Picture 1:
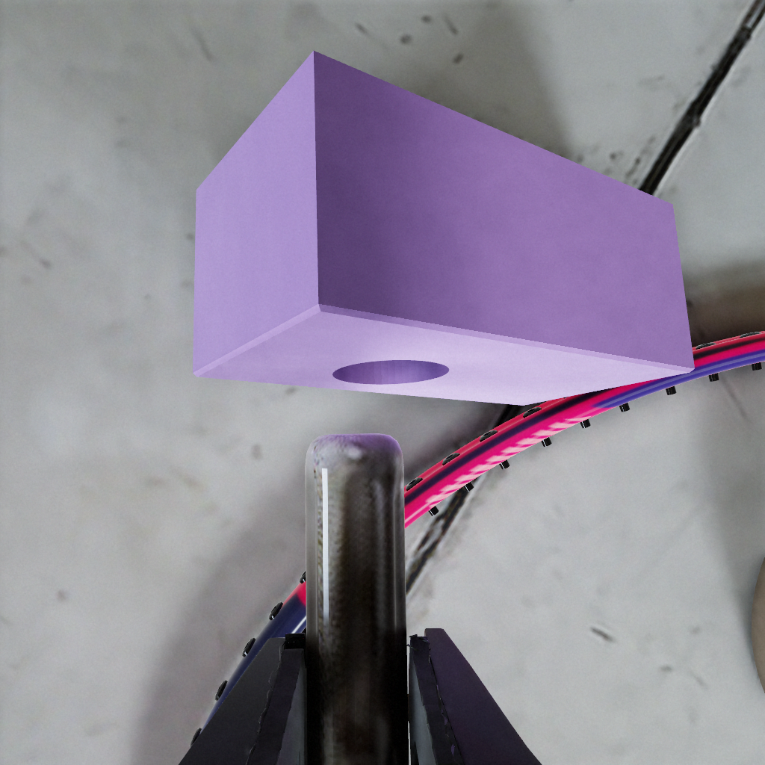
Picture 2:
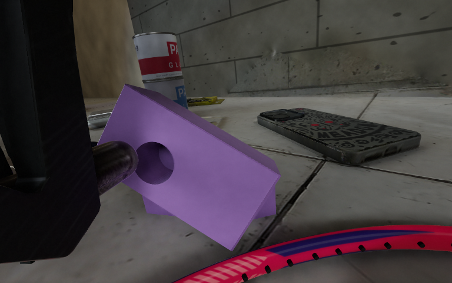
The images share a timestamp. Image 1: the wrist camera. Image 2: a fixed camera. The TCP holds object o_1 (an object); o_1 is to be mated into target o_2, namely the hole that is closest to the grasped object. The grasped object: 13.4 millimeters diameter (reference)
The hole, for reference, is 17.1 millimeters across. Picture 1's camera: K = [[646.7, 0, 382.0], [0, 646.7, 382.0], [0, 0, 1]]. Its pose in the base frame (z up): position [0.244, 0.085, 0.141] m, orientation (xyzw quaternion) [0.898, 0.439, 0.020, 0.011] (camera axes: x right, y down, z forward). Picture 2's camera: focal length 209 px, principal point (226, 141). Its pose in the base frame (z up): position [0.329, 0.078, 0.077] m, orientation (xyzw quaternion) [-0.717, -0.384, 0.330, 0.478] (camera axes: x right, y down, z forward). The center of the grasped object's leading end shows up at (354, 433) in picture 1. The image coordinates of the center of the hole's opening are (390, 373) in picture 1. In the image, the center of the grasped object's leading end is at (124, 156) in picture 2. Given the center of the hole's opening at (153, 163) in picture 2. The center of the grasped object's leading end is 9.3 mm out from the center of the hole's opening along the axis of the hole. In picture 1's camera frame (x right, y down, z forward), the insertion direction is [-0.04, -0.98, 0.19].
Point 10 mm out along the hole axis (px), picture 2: (139, 169)
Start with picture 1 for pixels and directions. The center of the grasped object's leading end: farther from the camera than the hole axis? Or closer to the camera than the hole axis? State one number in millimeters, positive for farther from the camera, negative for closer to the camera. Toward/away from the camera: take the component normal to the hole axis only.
-5
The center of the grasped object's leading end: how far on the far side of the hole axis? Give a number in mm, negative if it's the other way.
-5
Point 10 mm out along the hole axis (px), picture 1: (393, 441)
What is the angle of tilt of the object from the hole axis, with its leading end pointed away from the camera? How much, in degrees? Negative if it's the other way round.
-7
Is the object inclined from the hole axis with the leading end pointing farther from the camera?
No
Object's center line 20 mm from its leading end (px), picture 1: (356, 583)
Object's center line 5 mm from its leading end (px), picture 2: (115, 161)
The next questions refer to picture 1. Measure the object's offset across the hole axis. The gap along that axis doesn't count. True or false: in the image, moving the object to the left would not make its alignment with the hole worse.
False
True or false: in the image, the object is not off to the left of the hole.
False
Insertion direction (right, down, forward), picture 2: [0.14, -0.11, 0.98]
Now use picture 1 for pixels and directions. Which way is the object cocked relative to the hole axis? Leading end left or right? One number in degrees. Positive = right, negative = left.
1
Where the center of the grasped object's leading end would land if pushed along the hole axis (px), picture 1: (352, 367)
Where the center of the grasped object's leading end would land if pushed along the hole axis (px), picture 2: (138, 152)
